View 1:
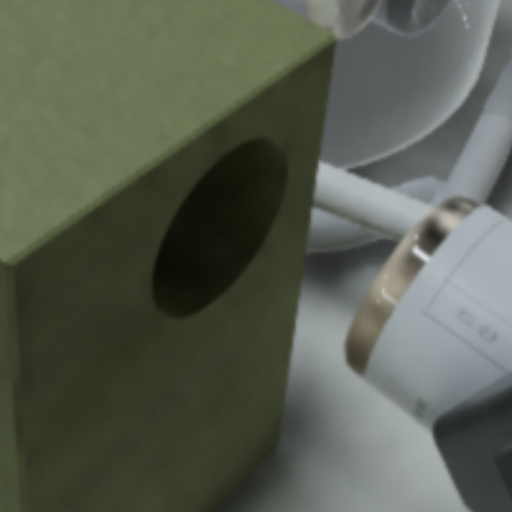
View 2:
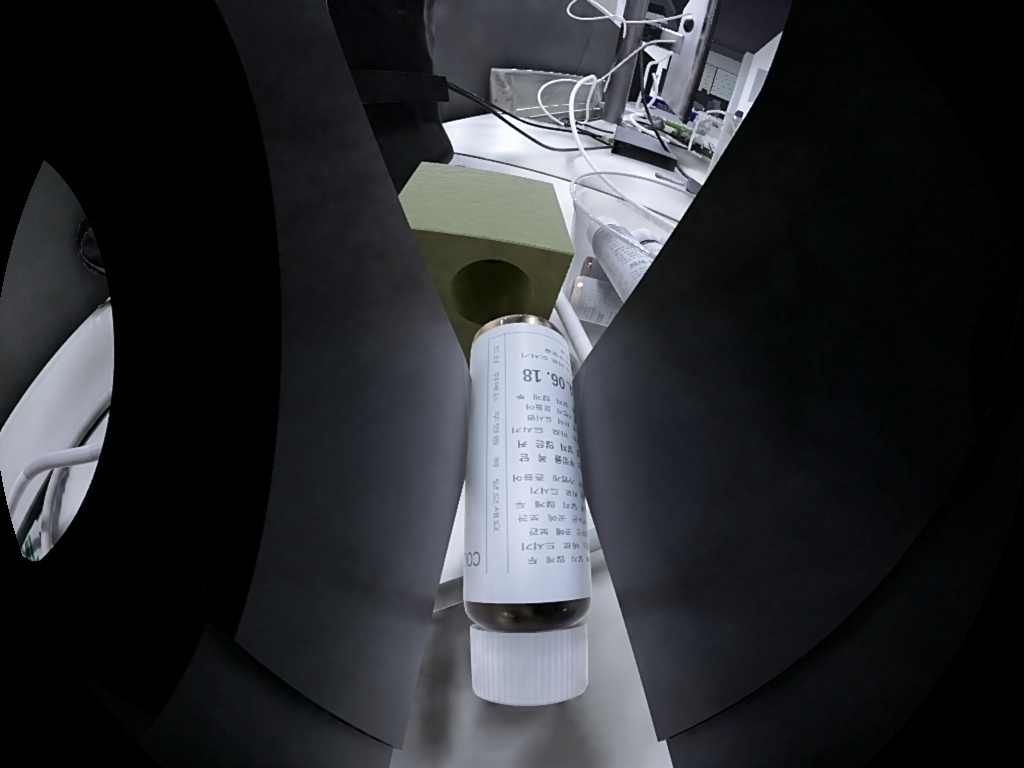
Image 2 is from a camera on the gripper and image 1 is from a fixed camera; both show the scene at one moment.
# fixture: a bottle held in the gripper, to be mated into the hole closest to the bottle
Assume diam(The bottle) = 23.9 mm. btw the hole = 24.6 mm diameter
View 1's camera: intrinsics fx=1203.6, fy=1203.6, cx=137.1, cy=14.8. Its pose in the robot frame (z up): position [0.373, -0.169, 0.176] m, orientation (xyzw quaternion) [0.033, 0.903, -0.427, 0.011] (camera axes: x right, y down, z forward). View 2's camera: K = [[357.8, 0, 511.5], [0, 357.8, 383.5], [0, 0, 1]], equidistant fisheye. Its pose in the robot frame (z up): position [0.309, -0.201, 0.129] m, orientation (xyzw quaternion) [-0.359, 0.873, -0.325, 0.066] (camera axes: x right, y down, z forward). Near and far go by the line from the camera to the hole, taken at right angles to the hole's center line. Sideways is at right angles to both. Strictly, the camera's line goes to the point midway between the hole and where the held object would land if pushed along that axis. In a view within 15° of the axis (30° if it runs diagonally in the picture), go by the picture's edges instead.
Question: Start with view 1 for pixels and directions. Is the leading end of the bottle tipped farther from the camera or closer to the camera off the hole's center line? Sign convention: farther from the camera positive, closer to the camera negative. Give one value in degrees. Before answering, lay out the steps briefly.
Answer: If it were straight, the bottle would be seen about 73° from end-on
It's seen about 79° from end-on
Its rear end leans 79 - 73 = 6° farther from the camera, so its leading end points closer to the camera
Final answer: -6

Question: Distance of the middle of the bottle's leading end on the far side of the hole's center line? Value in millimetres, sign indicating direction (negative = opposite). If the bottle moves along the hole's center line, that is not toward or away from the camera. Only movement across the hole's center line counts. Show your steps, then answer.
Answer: View 1: leading end at x=400, y=275, hole at x=222, y=228
View 2: leading end at x=519, y=342, hole at x=491, y=295
Let g be the gap along the axis, d the offset away from view 1's camera, and s the offset downward in view 1
s ≈ -6.8 mm
In view 1 it looks 19.4 mm out along the axis: 0.9 g + 0.43 d + 0.01 s = 19.4
In view 2 it looks 7.6 mm across the axis (right is positive): 0.53 d - 0.85 s = 7.6
Solving: g = 20.0 mm, d = 3.4 mm
Final answer: 3.4

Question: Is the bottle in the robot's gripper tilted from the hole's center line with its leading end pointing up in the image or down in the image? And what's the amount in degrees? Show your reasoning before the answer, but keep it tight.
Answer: Leading end at x=400, y=275
10 mm back along its center line: x=476, y=329
If it were straight, that would be at x=477, y=324
The difference has a component of 4.4 px down in the image
At about 9.24 px/mm, that's 4.4 / 9.24 = 0.5 mm
Its rear end leans asin(0.5 / 10) = 3° that way, so its leading end points up in the image
Final answer: 3° up
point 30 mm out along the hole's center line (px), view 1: x=438, y=375
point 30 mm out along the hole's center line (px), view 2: x=487, y=374
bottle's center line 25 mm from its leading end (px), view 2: x=522, y=435
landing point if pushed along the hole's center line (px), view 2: x=517, y=294
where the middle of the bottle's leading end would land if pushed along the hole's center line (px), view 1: x=263, y=187

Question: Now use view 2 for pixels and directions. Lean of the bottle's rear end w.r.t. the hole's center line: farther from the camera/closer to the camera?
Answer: farther
